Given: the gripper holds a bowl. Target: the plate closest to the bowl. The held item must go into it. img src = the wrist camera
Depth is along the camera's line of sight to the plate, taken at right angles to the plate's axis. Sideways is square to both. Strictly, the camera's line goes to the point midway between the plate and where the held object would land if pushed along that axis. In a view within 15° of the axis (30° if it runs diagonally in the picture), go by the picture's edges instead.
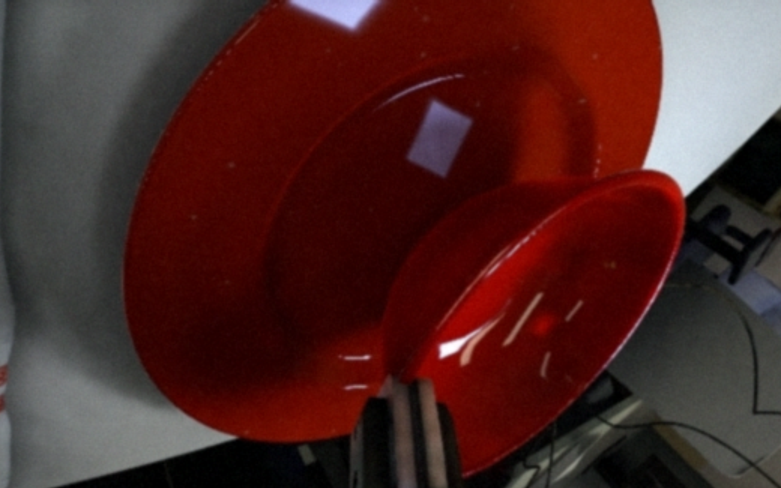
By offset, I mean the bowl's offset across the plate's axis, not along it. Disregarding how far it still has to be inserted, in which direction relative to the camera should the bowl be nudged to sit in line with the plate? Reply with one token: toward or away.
toward
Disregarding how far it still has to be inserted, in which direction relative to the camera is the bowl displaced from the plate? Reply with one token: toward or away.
away
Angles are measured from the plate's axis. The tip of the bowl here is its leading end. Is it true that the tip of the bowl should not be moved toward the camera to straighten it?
No
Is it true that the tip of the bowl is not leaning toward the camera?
Yes
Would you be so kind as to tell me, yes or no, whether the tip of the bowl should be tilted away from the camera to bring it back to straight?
No
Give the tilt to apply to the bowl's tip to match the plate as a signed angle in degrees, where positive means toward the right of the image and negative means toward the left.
+4°
